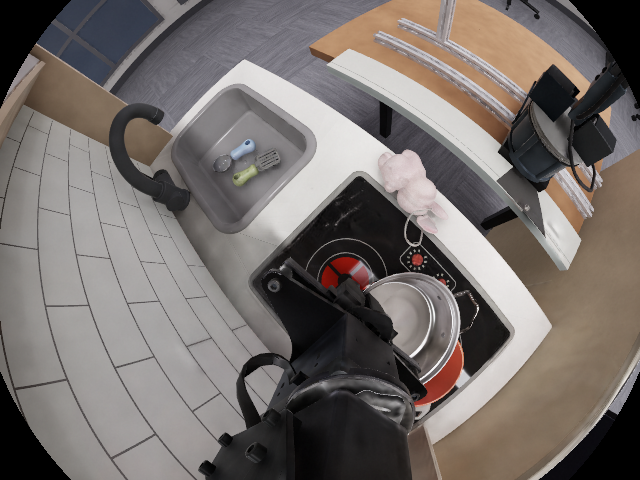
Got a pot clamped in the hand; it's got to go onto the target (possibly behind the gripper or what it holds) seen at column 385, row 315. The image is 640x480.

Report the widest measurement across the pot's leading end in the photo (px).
97
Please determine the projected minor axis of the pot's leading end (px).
82
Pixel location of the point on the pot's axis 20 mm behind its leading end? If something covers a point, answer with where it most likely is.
[397, 336]
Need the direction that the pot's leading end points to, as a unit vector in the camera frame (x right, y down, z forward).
[-0.04, -0.02, 1.00]
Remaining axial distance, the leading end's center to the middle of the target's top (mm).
Hard to tell from nearly end-on: about 34 to 61 mm. A side view would settle it.
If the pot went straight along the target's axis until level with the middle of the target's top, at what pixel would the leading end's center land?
[385, 315]
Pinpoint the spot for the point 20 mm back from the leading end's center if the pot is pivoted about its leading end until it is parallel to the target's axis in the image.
[391, 332]
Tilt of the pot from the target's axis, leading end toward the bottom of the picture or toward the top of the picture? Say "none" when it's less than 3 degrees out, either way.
up
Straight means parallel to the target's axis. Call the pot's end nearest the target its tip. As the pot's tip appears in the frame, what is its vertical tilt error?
Tip tilted up
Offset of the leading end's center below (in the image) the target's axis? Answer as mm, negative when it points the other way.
-1.0
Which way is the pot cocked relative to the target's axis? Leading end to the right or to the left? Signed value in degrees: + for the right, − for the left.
-15
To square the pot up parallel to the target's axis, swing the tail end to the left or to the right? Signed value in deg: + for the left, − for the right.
15
